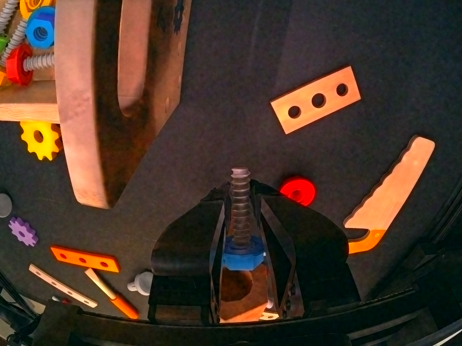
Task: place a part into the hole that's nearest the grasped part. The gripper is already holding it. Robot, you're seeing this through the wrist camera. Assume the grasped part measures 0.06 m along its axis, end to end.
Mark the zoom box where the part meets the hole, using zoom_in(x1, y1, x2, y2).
zoom_in(140, 146, 340, 346)
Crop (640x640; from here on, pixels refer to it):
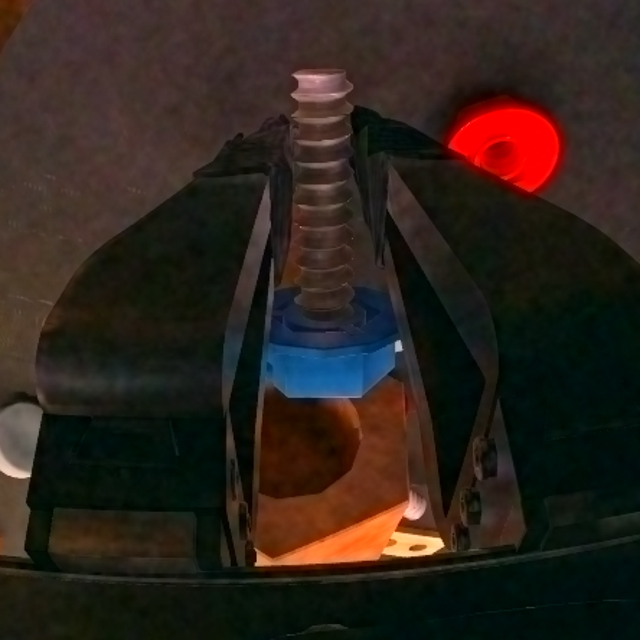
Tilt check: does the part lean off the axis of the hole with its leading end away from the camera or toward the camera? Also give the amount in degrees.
26° toward
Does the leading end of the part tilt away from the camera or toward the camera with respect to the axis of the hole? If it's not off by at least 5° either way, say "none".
Toward
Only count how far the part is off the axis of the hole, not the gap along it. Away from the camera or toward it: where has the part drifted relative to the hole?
Away from it
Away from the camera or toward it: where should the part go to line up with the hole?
Toward it
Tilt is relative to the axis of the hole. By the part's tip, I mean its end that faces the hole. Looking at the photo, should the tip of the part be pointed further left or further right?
It should be pointed further left.
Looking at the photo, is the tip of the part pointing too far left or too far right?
It's pointing too far right.
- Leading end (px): [324, 371]
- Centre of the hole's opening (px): [281, 428]
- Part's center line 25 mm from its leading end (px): [323, 254]
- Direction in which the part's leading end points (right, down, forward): [0.02, 1.00, 0.09]
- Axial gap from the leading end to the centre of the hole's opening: 21.0 mm
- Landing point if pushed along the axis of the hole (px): [310, 425]
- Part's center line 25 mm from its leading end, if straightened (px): [345, 289]
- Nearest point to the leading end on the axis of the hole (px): [293, 374]
